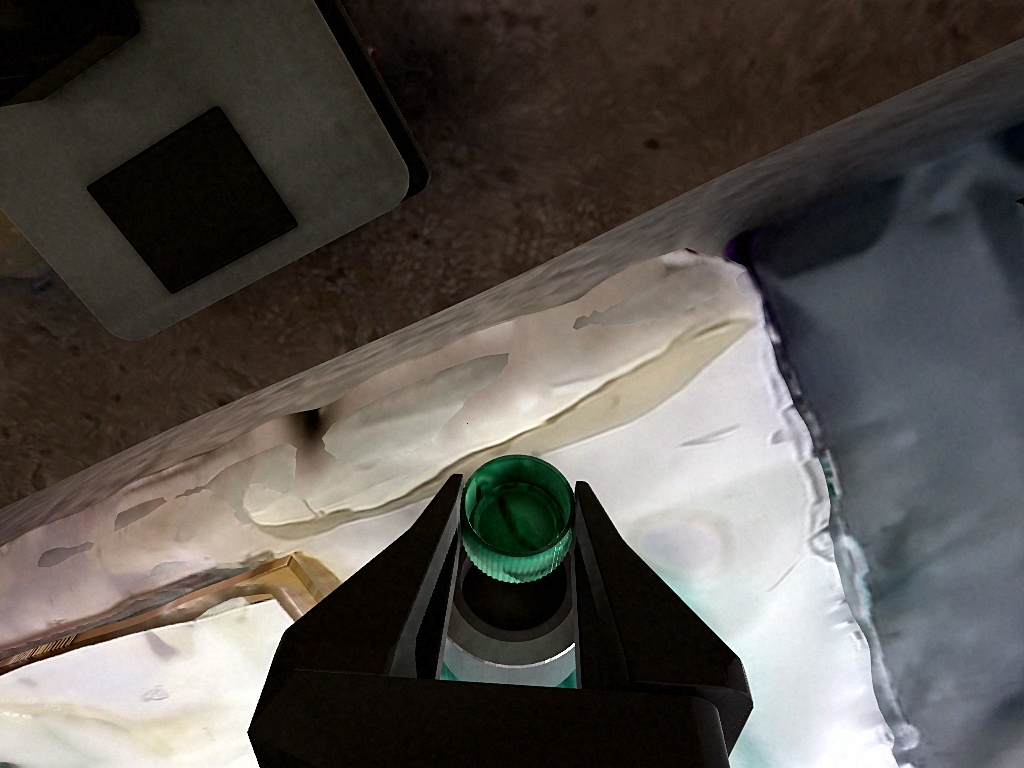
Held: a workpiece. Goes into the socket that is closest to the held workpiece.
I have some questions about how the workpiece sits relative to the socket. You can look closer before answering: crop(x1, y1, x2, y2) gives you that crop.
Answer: crop(370, 430, 650, 710)
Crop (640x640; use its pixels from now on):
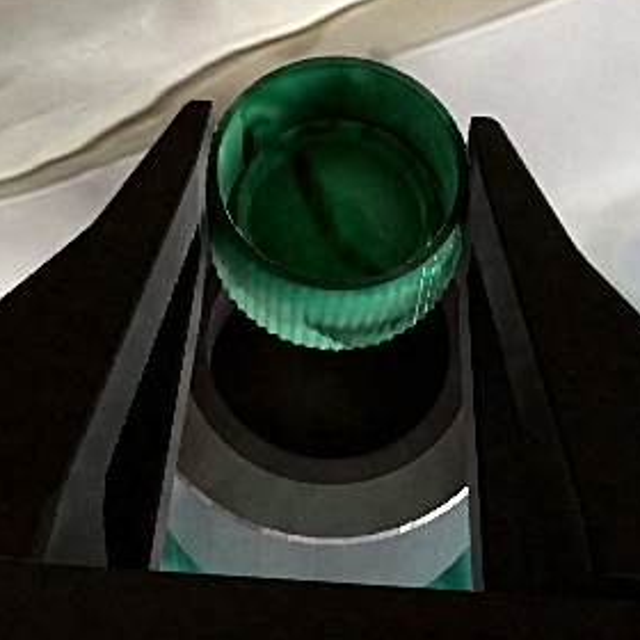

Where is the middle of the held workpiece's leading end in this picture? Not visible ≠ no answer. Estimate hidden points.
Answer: (334, 231)

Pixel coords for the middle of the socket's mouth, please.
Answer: (329, 338)

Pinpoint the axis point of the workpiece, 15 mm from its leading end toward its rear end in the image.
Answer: (338, 174)

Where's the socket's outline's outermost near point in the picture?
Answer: (321, 458)

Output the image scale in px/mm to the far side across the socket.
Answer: 6.9

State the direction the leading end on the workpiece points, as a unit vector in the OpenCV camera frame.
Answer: [-0.02, 0.62, 0.78]

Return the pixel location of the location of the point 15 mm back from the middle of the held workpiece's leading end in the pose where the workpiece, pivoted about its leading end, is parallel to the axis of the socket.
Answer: (339, 165)

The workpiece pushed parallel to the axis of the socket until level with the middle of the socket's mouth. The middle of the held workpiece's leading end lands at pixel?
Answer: (329, 318)

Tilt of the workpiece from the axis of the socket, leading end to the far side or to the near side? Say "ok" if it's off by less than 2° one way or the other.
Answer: Far side

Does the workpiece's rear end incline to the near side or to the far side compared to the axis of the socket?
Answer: Near side

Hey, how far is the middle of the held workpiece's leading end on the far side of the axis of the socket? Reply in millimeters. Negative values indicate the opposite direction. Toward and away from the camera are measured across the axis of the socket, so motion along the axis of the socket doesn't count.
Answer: 2.9

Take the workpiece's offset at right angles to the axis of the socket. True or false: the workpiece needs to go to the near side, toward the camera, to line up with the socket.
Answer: True

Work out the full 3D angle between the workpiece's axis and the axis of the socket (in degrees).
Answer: 5°

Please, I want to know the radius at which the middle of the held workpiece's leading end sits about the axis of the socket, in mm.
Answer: 2.9 mm
